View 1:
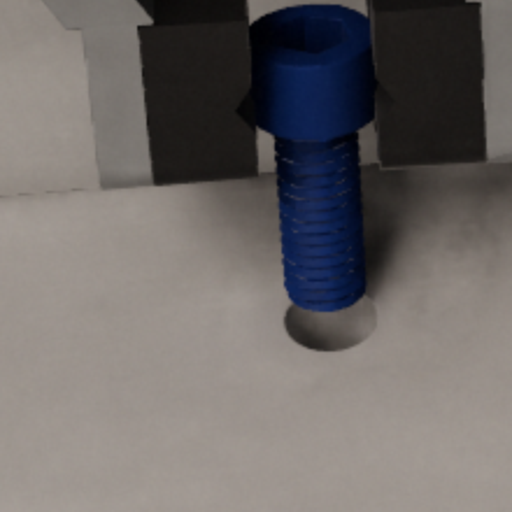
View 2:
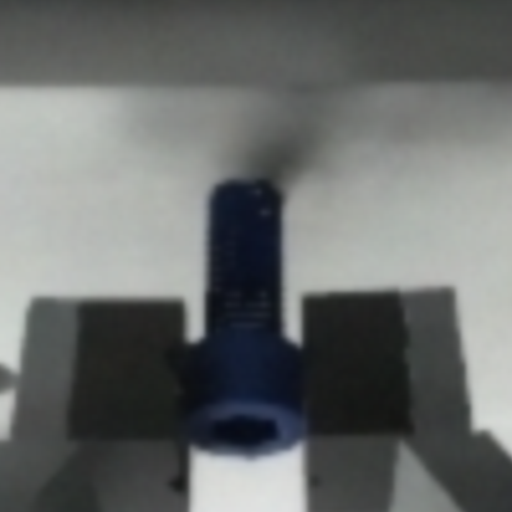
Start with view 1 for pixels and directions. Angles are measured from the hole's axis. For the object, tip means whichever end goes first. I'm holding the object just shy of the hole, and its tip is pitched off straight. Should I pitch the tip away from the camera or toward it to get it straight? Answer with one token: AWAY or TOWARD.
AWAY
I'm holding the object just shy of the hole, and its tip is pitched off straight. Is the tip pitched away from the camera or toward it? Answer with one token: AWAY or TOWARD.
TOWARD
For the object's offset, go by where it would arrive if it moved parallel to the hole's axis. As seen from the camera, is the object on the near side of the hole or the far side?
far
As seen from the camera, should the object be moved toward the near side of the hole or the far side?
near
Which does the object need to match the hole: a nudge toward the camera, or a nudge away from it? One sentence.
It needs a nudge toward the camera.
